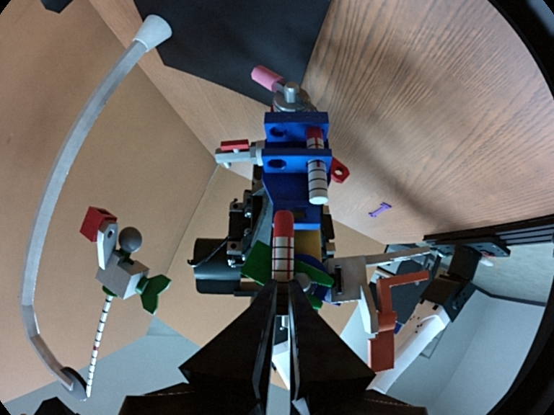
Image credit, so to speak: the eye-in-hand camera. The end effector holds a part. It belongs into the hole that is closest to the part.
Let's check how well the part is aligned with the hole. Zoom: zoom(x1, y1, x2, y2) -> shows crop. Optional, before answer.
zoom(200, 150, 380, 330)
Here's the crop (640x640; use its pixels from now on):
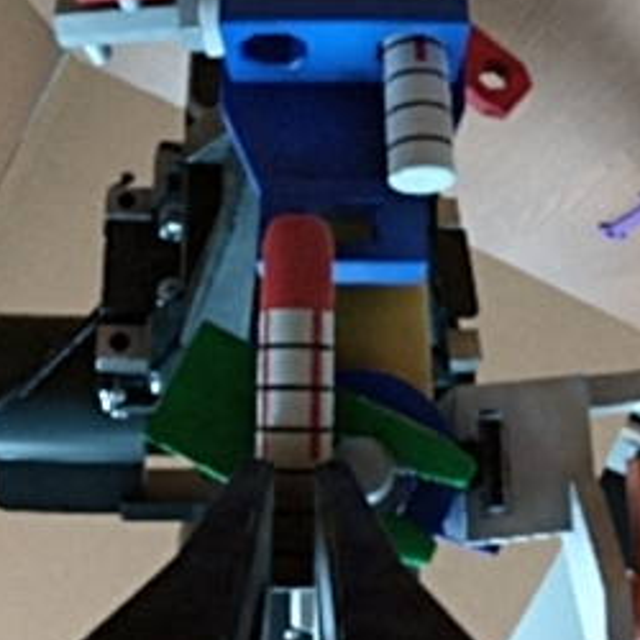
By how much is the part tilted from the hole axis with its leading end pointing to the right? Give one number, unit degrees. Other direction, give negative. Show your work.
Leading end at [298, 220]
30 mm back along its center line: [294, 458]
If it were straight, that would be at [294, 458]
The difference has a component of 0.2 px to the left
At about 8.25 px/mm, that's 0.2 / 8.25 = 0.0 mm
Its tail end leans asin(0.0 / 30) = 0° that way
Answer: 0
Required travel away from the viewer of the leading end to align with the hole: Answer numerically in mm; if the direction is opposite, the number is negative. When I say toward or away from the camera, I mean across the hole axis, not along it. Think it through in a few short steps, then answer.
Leading end at [298, 220], hole at [274, 51]
Gap along the axis ≈ 27.2 mm
Pushed straight in, it lands at [300, 36]
Its miss has a component of 15.5 px toward the viewer
Scale that way ≈ 3.48 px/mm
Offset = 15.5 / 3.48 = 4.5 mm
Answer: 4.5
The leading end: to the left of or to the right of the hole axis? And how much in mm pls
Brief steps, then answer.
Leading end at [298, 220], hole at [274, 51]
Gap along the axis ≈ 27.2 mm
Pushed straight in, it lands at [300, 36]
Its miss has a component of 25.5 px to the right
Scale that way ≈ 7.0 px/mm
Offset = 25.5 / 7.0 = 3.6 mm
Answer: Right, 3.6 mm
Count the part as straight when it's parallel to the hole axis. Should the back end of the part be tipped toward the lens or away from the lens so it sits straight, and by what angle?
Toward the lens, 4°
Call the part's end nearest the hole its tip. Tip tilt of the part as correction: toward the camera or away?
As correction, the tip should be tilted 4° away from the camera.
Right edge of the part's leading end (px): [328, 221]
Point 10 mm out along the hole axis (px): [273, 113]
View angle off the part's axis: 76 degrees
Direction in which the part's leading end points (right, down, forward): [0.02, -0.97, 0.26]
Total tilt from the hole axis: 4 degrees
